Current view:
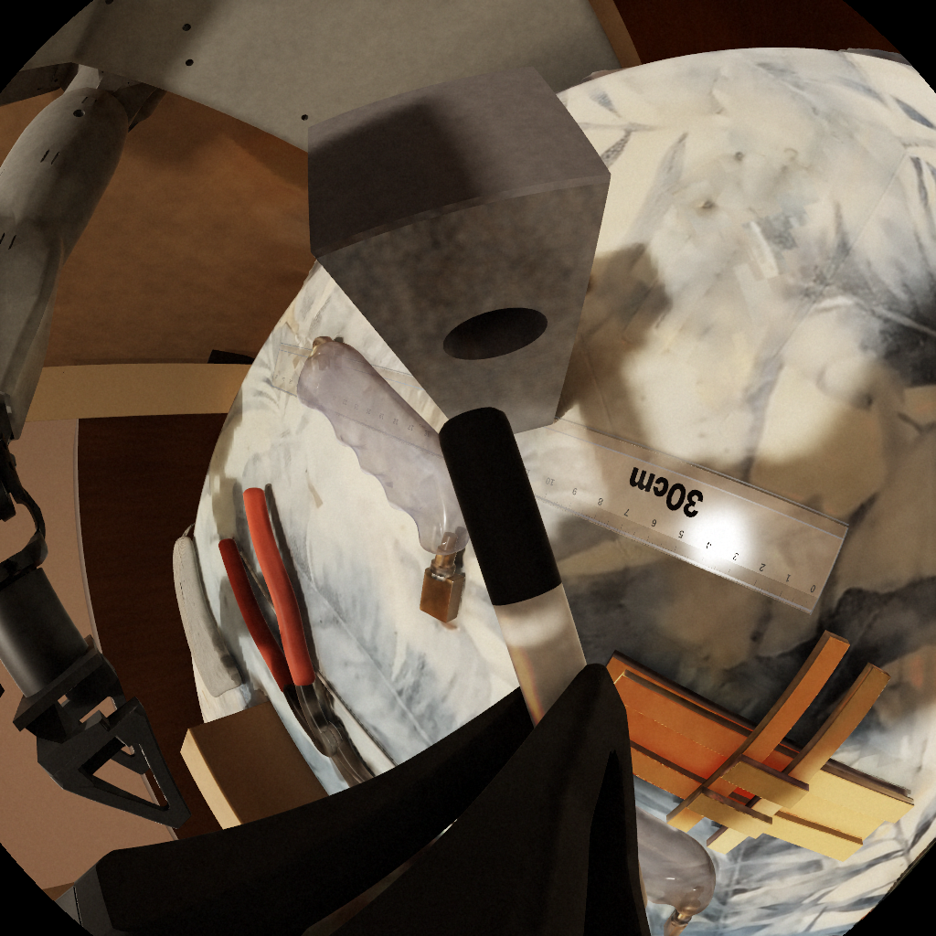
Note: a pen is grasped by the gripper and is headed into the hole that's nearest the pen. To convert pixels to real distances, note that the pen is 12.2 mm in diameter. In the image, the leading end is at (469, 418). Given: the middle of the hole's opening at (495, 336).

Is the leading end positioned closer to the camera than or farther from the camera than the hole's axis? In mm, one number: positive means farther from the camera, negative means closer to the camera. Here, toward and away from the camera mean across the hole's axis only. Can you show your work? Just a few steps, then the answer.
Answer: Leading end at (469, 418), hole at (495, 336)
Gap along the axis ≈ 11.5 mm
Pushed straight in, it lands at (454, 357)
Its miss has a component of 10.8 px farther from the camera
Scale that way ≈ 2.38 px/mm
Offset = 10.8 / 2.38 = 4.5 mm
=> 4.5

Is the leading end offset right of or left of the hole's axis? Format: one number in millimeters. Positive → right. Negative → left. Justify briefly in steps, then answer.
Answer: Leading end at (469, 418), hole at (495, 336)
Gap along the axis ≈ 11.5 mm
Pushed straight in, it lands at (454, 357)
Its miss has a component of 45.3 px left
Scale that way ≈ 5.84 px/mm
Offset = 45.3 / 5.84 = 7.8 mm
=> -7.8

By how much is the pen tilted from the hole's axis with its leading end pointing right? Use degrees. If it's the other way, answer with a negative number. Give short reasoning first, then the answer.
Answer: Leading end at (469, 418)
30 mm back along its center line: (525, 589)
If it were straight, that would be at (511, 593)
The difference has a component of 15.3 px right
At about 6.11 px/mm, that's 15.3 / 6.11 = 2.5 mm
Its rear end leans asin(2.5 / 30) = 5° that way, so its leading end points left
=> -5
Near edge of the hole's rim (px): (492, 310)
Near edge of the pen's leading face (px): (465, 409)
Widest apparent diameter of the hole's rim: 108 px
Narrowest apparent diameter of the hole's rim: 45 px
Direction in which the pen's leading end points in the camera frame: [-0.31, -0.94, 0.15]
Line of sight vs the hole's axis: 65°
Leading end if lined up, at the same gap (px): (513, 399)
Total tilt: 5°
